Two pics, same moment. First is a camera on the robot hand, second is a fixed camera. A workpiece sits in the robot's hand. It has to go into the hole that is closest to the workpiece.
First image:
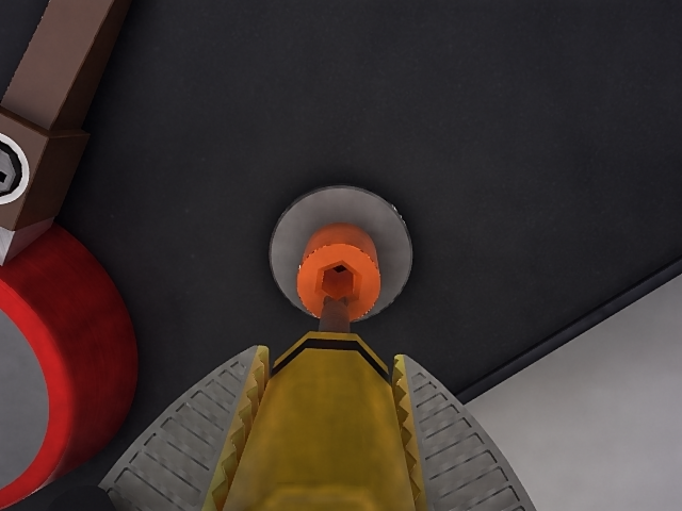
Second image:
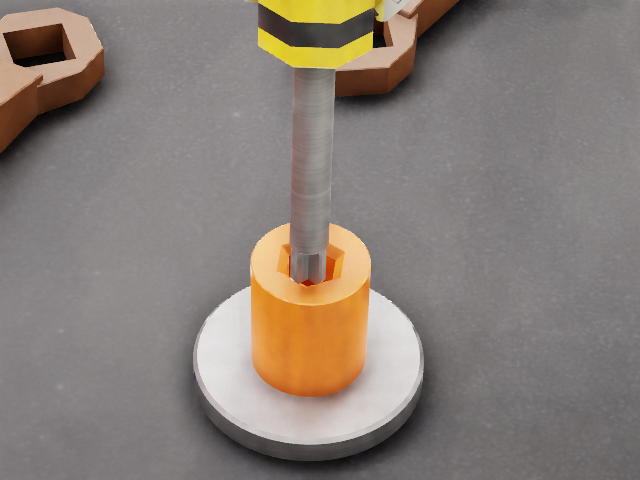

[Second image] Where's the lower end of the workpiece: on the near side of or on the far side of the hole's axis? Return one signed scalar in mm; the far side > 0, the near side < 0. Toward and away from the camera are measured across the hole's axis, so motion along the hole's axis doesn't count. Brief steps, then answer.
The second image: leading end at (308, 276), hole at (310, 261)
The first image: leading end at (335, 306), hole at (338, 284)
Let g be the gap along the axis, d the offset away from the second image's camera, and s the offset to the right in the second image
s ≈ -0.6 mm
In the second image it looks -3.5 mm out along the axis: 0.71 g + 0.7 d = -3.5
In the first image it looks 7.3 mm out along the axis: 0.33 g - 0.94 d - 0.04 s = 7.3
Solving: g = 2.0 mm, d = -7.0 mm
Answer: -7.0

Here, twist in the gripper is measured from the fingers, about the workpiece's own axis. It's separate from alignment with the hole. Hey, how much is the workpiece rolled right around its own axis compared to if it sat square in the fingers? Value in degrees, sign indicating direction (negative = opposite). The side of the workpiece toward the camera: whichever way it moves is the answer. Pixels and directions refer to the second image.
0

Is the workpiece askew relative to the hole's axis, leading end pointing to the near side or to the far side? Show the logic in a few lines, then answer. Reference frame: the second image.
Leading end at (308, 276)
50 mm back along its center line: (313, 95)
If it were straight, that would be at (311, 111)
The difference has a component of 17.0 px to the far side
At about 3.04 px/mm, that's 17.0 / 3.04 = 5.6 mm
Its rear end leans asin(5.6 / 50) = 6° that way, so its leading end points to the near side
Answer: Near side

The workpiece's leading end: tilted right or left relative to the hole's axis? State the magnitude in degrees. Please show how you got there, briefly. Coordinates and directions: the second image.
Leading end at (308, 276)
50 mm back along its center line: (313, 95)
If it were straight, that would be at (311, 111)
The difference has a component of 1.7 px right
At about 4.66 px/mm, that's 1.7 / 4.66 = 0.4 mm
Its rear end leans asin(0.4 / 50) = 0° that way
Answer: 0°
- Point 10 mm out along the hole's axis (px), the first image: (337, 294)
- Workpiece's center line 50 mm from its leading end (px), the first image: (332, 360)
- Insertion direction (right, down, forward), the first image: [0.02, -0.28, 0.96]
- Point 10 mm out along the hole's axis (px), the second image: (311, 230)
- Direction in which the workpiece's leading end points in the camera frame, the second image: [-0.03, 0.79, 0.61]
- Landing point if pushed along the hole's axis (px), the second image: (307, 282)
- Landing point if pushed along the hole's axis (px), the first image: (336, 303)

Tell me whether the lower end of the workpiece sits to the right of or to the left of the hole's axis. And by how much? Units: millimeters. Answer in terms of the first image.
Left, 0.3 mm

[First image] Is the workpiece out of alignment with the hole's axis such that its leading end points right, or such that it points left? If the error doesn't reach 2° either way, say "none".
none
